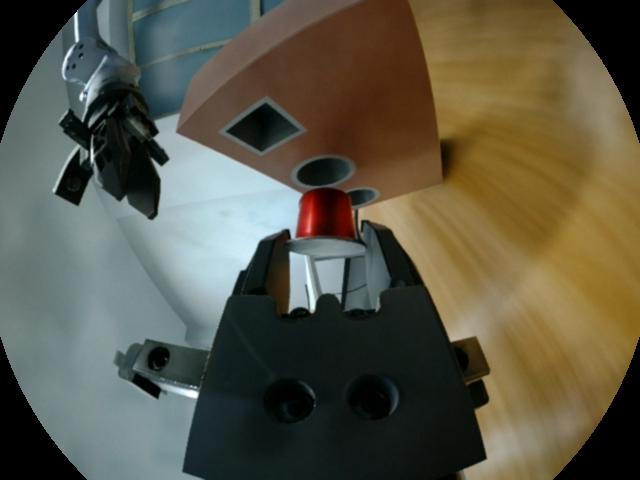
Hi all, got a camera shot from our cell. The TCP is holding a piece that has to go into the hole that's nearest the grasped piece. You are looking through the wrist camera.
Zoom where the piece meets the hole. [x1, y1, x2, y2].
[230, 70, 410, 250]
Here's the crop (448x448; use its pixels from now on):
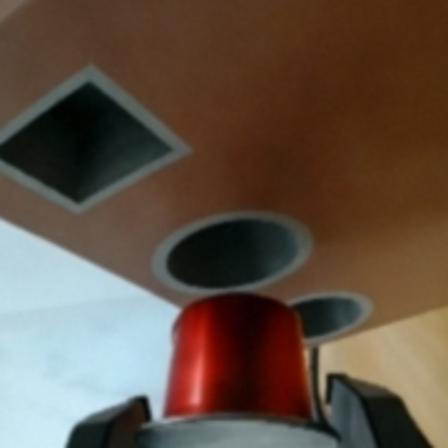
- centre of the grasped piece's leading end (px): (238, 303)
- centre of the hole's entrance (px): (233, 257)
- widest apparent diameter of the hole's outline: 135 px
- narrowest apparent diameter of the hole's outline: 66 px
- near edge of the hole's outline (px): (226, 221)
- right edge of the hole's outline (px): (299, 246)
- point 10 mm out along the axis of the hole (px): (240, 299)
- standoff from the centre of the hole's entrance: 12.9 mm
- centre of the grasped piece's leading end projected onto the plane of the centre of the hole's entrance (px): (228, 246)
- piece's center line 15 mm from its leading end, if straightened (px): (251, 376)
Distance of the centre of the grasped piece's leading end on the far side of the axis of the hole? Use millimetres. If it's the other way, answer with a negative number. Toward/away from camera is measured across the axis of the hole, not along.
-4.7
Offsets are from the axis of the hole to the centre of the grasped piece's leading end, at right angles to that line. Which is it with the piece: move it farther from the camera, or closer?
Move it farther from the camera, 4.7 mm.
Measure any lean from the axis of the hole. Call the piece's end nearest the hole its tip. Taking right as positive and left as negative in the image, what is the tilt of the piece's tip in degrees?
10°
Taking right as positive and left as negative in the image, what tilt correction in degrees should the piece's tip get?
-10°
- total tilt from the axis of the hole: 10°
